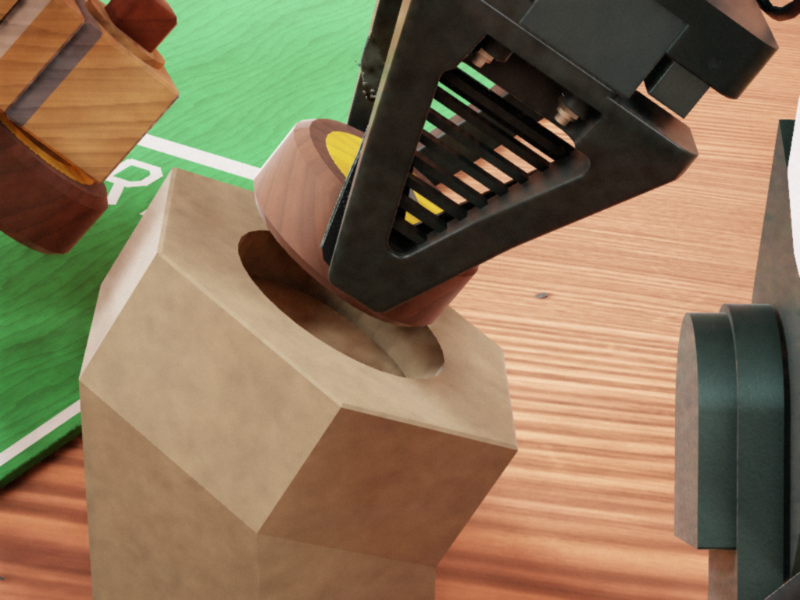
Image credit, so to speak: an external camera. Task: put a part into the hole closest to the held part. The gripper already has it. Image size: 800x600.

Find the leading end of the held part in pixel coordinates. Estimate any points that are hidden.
(340, 254)
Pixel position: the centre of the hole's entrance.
(342, 303)
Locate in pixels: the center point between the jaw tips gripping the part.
(354, 247)
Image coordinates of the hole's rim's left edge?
(241, 237)
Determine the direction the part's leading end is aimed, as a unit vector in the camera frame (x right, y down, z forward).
[-0.61, 0.73, 0.32]
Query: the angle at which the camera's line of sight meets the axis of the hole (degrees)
70 deg
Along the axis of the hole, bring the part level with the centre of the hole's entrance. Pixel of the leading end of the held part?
(332, 266)
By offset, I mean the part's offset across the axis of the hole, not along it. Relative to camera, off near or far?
Far
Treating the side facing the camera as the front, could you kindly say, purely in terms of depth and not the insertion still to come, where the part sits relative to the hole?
Behind it
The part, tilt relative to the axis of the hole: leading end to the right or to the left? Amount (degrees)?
left, 6 deg
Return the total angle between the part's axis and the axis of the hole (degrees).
6 deg
